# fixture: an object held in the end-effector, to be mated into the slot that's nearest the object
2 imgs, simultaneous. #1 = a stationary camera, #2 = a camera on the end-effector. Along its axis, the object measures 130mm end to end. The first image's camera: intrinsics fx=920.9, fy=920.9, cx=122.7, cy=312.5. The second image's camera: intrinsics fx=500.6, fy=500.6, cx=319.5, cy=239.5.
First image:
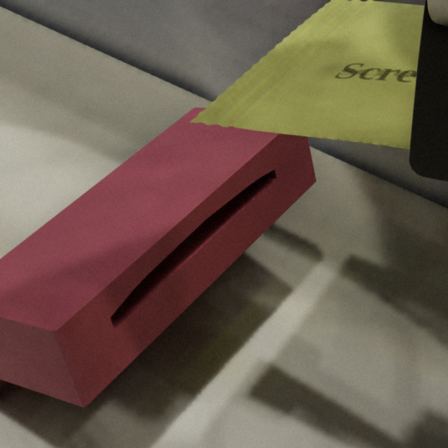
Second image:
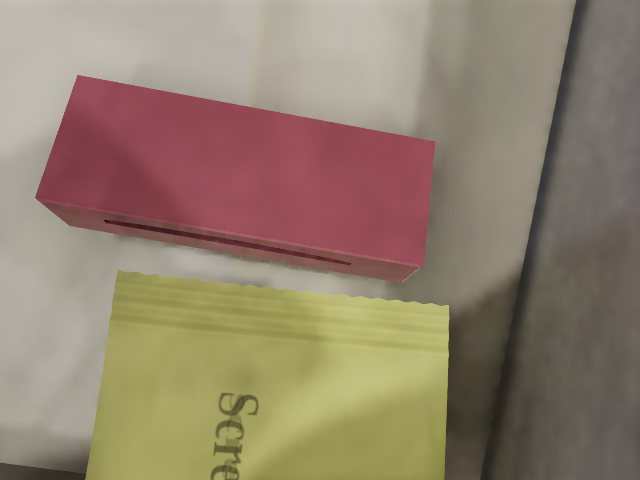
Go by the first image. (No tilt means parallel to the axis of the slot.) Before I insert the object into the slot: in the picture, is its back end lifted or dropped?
Dropped

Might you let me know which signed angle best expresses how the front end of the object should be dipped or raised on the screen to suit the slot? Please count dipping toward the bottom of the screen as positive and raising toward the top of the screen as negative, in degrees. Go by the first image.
+6°

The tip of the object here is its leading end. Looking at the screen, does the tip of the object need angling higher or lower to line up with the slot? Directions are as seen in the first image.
Lower

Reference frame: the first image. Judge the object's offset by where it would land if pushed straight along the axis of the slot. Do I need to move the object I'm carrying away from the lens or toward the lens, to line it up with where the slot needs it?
I need to move it away from the lens.

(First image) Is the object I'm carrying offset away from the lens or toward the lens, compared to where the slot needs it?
It's offset toward the lens.

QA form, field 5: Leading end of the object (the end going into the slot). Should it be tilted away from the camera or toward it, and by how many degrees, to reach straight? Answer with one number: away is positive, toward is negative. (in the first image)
8°

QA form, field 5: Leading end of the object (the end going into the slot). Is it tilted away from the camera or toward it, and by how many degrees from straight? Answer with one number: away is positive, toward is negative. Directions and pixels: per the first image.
-8°

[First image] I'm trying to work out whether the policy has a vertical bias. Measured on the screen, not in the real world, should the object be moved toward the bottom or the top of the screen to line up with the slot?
Bottom
